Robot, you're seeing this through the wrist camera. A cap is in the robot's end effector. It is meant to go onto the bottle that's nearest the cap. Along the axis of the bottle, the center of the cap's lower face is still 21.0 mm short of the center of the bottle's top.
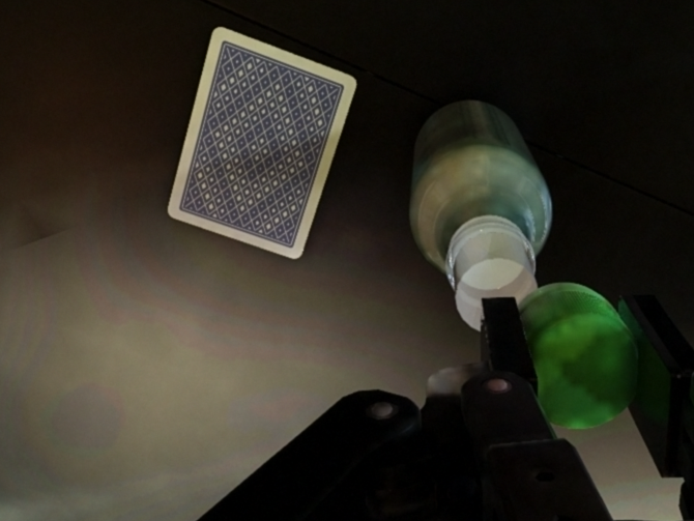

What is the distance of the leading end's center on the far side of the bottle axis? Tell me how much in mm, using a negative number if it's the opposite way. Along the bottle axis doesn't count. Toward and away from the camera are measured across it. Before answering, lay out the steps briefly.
Leading end at [561, 335], bottle at [496, 297]
Gap along the axis ≈ 21.0 mm
Pushed straight on, it lands at [548, 298]
Its miss has a component of 14.0 px to the far side
Scale that way ≈ 3.64 px/mm
Offset = 14.0 / 3.64 = 3.8 mm
Final answer: 3.8

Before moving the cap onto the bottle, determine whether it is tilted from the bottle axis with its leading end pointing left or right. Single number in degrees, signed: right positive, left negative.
-3

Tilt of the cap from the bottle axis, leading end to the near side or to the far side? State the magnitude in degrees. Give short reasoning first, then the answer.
Leading end at [561, 335]
20 mm back along its center line: [578, 368]
If it were straight, that would be at [576, 379]
The difference has a component of 10.0 px to the near side
At about 4.34 px/mm, that's 10.0 / 4.34 = 2.3 mm
Its back end leans asin(2.3 / 20) = 7° that way, so its leading end points to the far side
Final answer: far side, 7°
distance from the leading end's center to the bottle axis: 13.0 mm
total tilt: 7°
